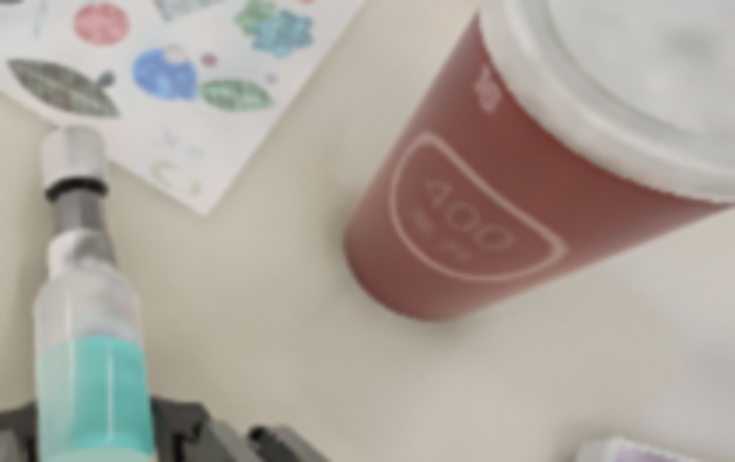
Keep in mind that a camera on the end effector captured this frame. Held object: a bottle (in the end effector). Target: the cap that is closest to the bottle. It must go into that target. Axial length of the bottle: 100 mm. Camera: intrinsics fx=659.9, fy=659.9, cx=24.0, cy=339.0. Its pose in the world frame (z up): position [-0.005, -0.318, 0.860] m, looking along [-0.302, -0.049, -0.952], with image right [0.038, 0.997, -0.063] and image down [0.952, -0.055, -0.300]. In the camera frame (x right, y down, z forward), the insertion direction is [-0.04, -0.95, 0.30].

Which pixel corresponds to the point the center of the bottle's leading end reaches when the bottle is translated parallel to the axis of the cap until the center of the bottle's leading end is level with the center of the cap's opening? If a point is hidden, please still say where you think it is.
[77, 188]

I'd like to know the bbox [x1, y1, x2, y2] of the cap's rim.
[49, 178, 104, 206]

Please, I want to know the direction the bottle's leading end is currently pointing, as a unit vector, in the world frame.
[-0.99, 0.00, -0.15]

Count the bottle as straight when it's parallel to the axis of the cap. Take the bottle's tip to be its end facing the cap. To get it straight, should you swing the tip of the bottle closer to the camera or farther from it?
closer

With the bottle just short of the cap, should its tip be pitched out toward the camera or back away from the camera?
Out toward the camera

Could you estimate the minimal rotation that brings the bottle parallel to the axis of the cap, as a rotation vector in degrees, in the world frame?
[0, 9, 0]

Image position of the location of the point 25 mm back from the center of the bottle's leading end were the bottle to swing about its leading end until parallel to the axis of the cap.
[82, 266]

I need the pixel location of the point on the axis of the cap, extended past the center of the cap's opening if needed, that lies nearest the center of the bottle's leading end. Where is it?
[77, 210]

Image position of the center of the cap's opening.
[76, 192]

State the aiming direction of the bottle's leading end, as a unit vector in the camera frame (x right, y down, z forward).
[-0.02, -0.90, 0.44]

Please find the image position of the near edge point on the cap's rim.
[75, 178]

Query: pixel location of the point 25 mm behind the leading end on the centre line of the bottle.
[82, 261]

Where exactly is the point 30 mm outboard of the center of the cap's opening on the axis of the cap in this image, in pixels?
[81, 263]

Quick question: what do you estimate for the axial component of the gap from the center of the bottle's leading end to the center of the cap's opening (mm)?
7.7

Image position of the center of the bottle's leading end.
[78, 205]

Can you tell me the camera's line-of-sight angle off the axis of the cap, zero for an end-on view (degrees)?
60

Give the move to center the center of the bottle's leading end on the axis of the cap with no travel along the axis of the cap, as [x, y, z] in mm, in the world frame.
[0.0, -0.2, -3.4]

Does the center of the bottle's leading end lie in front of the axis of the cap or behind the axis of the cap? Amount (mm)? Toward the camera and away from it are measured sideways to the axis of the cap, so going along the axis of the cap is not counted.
Unclear from this view: somewhere between 10.0 mm in front and 1.0 mm behind. A closer look or another angle would help.
